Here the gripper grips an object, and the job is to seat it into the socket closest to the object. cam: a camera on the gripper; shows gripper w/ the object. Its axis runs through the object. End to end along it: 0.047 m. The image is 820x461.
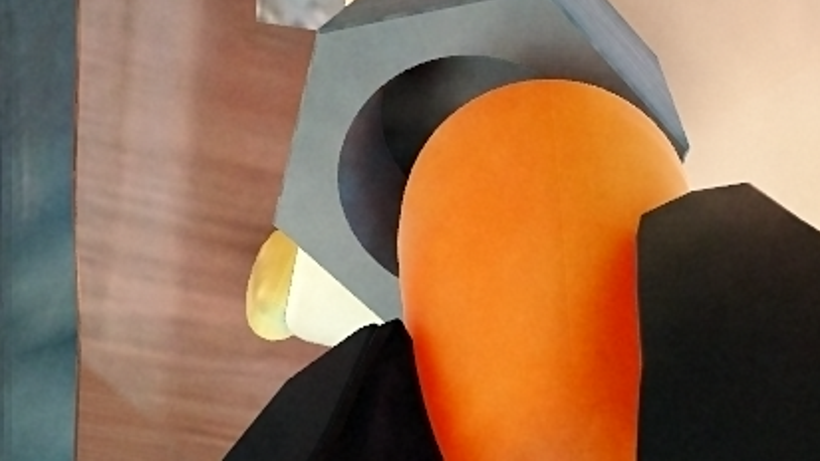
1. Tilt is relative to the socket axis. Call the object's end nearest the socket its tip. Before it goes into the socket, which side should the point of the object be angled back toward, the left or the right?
It should be angled back toward the right.
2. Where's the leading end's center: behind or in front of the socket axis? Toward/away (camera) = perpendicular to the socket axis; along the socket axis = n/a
in front
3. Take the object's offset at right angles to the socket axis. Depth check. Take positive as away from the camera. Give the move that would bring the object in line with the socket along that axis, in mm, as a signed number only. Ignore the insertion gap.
+1.7
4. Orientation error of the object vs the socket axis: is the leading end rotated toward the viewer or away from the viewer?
toward
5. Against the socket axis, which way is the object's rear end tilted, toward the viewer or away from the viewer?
away
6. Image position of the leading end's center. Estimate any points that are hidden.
(549, 207)
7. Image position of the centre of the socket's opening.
(476, 188)
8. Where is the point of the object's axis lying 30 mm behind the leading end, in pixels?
(565, 378)
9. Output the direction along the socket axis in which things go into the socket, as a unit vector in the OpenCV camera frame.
[0.01, -0.34, 0.94]
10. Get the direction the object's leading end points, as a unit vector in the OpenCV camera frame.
[-0.07, -0.42, 0.91]
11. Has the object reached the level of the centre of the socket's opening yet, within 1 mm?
no
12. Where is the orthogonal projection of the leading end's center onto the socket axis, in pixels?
(471, 207)
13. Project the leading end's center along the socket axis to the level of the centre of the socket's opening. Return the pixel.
(550, 187)
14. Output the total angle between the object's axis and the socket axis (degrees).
6.7 deg
